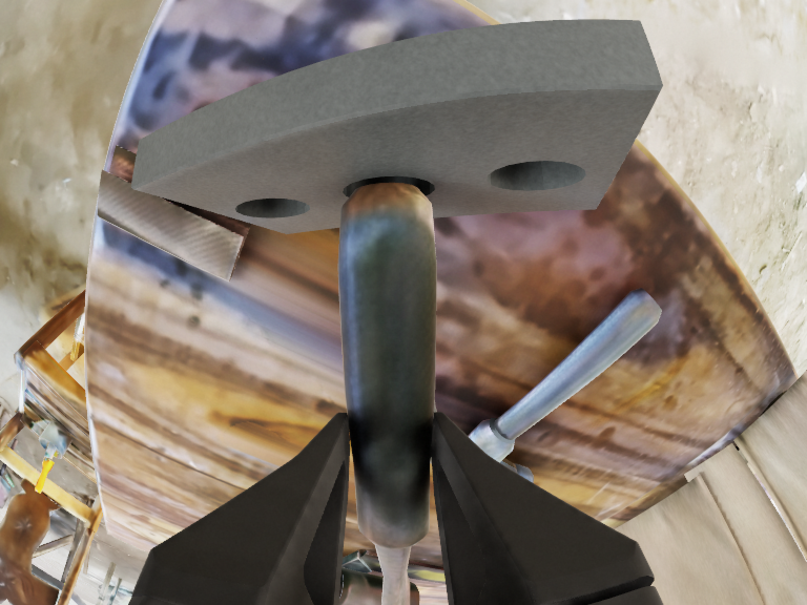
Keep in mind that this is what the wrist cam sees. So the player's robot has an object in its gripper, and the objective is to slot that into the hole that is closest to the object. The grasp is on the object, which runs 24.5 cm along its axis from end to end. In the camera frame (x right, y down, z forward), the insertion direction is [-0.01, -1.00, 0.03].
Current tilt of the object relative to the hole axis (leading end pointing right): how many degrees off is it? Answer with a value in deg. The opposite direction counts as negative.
0

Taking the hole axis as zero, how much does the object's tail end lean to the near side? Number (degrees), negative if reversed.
-3

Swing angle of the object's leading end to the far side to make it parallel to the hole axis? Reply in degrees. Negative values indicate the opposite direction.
3

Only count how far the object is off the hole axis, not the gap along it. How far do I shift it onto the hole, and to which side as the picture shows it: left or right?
1 mm to the right

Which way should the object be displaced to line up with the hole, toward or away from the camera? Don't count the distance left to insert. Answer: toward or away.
away
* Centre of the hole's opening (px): [388, 190]
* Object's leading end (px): [385, 190]
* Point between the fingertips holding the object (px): [390, 428]
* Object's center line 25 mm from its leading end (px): [387, 275]
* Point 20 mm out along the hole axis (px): [388, 255]
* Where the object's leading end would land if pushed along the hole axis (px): [385, 187]
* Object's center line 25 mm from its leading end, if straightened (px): [386, 275]
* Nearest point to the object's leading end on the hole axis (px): [388, 193]
